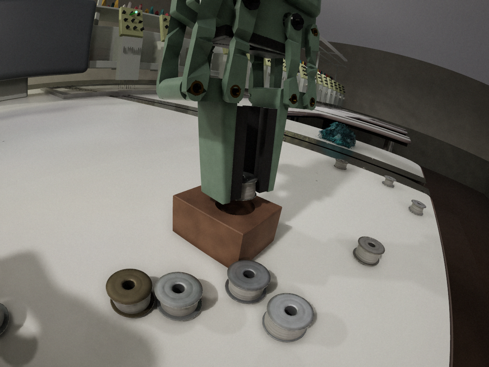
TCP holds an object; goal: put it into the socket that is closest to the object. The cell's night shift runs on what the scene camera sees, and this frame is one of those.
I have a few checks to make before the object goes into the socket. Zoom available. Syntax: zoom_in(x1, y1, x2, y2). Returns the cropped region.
zoom_in(180, 150, 280, 250)
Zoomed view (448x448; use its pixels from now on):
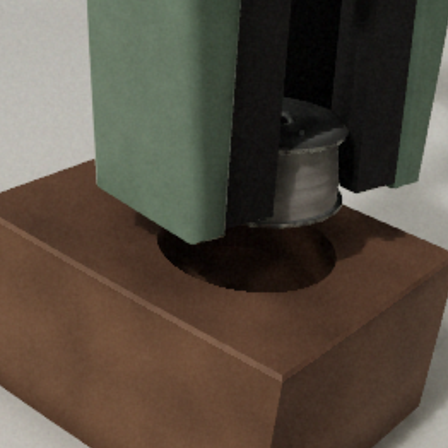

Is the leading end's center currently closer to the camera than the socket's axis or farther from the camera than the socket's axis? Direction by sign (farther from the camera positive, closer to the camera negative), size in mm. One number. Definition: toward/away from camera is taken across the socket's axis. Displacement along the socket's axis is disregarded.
1.8

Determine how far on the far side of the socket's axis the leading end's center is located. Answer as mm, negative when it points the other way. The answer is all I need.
1.8

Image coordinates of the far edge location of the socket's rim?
(253, 205)

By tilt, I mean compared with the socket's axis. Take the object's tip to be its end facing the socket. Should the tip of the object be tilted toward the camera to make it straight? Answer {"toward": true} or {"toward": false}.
{"toward": false}

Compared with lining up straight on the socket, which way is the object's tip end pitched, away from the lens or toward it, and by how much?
Toward the lens, 3°

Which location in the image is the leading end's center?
(260, 198)

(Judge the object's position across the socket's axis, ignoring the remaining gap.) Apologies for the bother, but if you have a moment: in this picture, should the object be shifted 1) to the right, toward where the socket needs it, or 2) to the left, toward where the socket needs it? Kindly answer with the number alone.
2

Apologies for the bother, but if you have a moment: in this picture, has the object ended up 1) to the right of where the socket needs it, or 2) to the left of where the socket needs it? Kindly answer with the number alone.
1

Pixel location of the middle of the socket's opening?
(246, 244)

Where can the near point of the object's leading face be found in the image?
(255, 232)

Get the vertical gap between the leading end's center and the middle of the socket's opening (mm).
6.3

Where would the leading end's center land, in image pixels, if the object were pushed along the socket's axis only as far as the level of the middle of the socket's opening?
(254, 239)

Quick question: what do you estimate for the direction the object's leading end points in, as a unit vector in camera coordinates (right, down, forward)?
[-0.09, 0.94, 0.34]

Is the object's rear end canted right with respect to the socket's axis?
No

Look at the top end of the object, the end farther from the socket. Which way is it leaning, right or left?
Left

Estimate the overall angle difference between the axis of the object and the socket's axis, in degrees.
5
